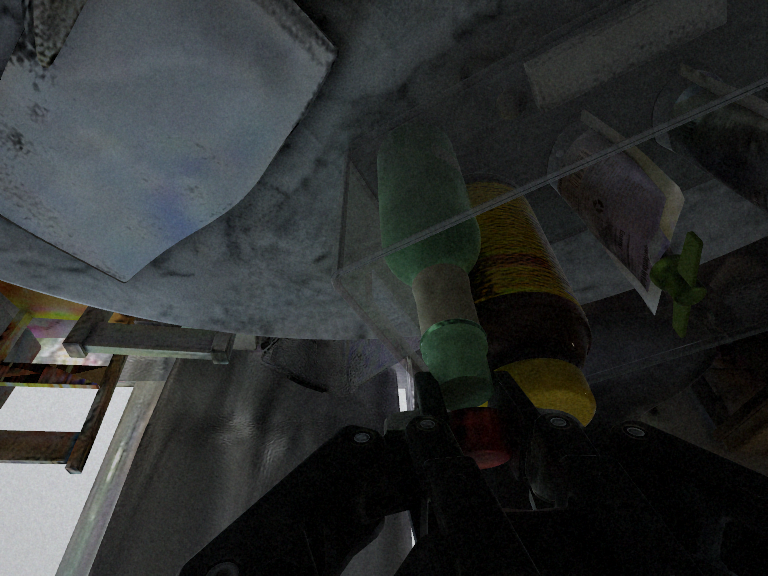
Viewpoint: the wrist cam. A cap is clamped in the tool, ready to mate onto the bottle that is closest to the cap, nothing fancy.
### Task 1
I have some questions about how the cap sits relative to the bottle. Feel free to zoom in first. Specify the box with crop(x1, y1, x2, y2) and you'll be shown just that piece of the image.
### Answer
crop(390, 350, 530, 490)
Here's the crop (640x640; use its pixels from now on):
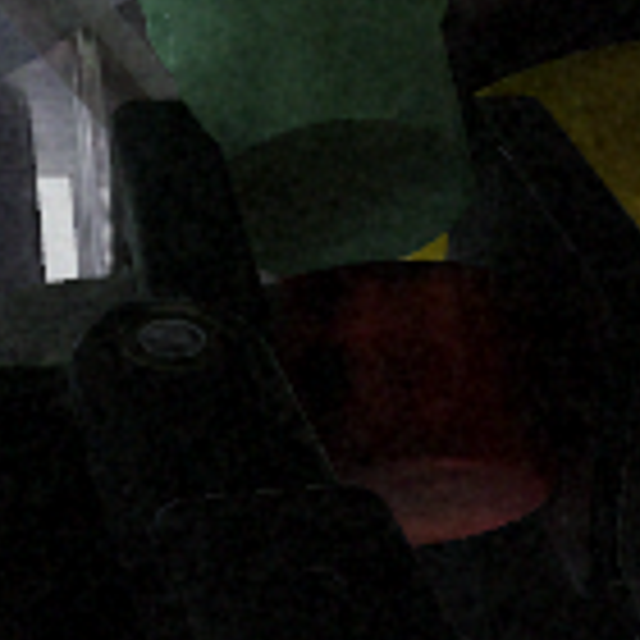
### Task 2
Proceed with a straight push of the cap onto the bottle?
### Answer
Not yet. Swing the cap's tail end 2° right and 9° toward the camera, pivoting on its leading end. Then slide it straight on.
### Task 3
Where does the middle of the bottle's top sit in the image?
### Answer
[336, 202]
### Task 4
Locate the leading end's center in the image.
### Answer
[364, 321]
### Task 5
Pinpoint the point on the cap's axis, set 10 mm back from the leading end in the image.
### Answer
[386, 458]
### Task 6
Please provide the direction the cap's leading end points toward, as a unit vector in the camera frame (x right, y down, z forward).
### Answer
[-0.04, -0.79, 0.61]
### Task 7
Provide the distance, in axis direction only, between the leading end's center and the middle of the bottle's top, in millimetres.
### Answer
10.4
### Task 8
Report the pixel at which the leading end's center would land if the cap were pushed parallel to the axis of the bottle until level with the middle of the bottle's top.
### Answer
[339, 201]
